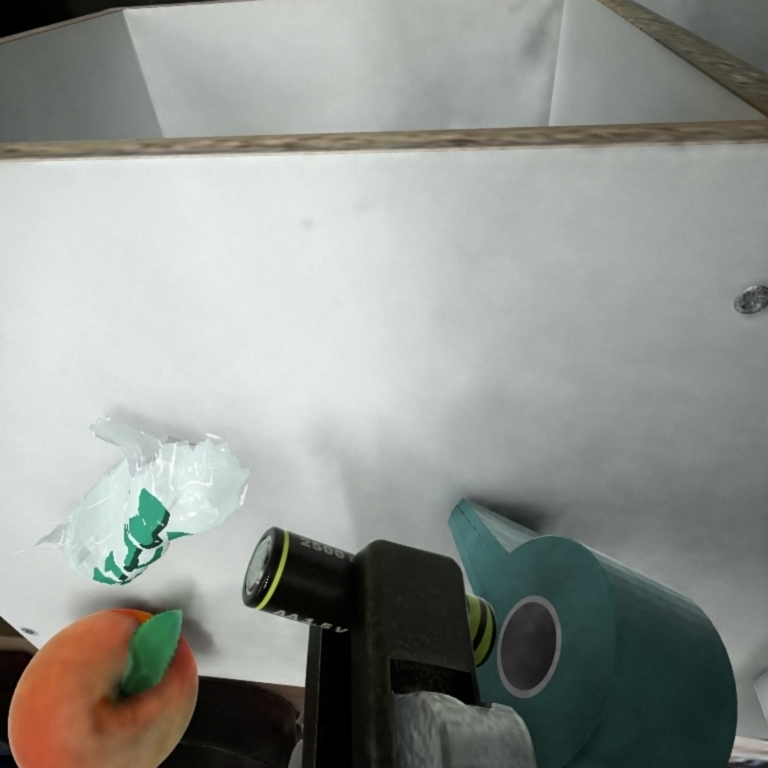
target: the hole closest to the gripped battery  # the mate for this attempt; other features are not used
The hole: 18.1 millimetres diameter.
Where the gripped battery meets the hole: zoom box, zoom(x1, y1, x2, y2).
zoom(240, 358, 650, 768)
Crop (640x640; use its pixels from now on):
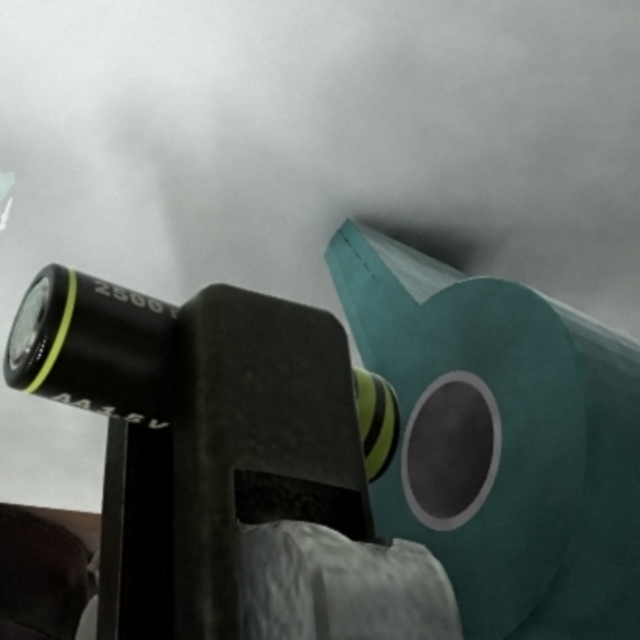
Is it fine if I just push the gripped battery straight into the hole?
No. Swing the gripped battery's back end 3° toward the top of the picture and 4° further from the camera, pivoting on its leading end. Shift the gripped battery 1.8 mm toward the top of the picture. Then slide it straight in.
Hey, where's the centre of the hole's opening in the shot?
(448, 446)
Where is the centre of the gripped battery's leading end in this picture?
(375, 432)
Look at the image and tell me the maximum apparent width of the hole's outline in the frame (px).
139 px
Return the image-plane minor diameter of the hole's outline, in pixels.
85 px
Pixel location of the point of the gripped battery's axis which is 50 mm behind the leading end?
(31, 323)
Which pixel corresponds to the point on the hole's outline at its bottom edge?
(430, 515)
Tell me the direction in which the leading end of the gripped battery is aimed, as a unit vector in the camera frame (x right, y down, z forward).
[0.85, 0.41, 0.34]
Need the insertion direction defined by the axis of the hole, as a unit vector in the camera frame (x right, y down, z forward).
[0.86, 0.45, 0.25]
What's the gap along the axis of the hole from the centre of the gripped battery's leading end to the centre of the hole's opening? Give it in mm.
12.3 mm
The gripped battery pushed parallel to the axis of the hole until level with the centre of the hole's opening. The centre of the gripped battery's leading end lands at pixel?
(447, 461)
